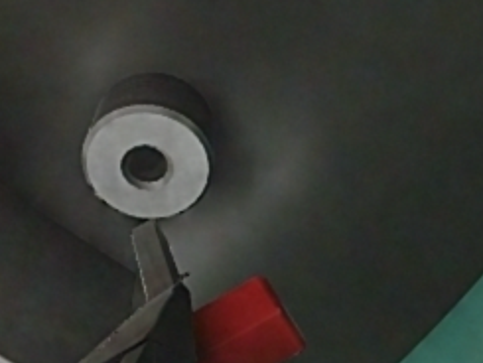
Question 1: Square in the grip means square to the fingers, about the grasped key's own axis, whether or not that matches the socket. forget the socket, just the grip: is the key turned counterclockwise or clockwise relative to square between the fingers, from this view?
clockwise
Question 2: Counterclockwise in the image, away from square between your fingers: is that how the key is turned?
No
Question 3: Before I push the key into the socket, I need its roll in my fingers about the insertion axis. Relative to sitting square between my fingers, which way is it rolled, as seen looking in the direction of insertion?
Clockwise
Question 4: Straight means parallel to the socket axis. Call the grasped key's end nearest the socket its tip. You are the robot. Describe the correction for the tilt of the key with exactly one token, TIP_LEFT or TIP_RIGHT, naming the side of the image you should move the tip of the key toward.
TIP_RIGHT
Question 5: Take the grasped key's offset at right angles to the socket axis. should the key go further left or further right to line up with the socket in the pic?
further left
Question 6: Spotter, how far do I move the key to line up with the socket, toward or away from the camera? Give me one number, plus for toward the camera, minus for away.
+7.2 mm
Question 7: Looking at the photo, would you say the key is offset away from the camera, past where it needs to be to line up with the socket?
Yes
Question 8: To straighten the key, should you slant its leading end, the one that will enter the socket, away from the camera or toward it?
toward
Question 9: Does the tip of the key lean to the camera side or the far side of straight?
It leans to the far side, by 13°.
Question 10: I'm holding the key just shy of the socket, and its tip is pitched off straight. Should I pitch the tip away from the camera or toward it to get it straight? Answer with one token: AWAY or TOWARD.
TOWARD
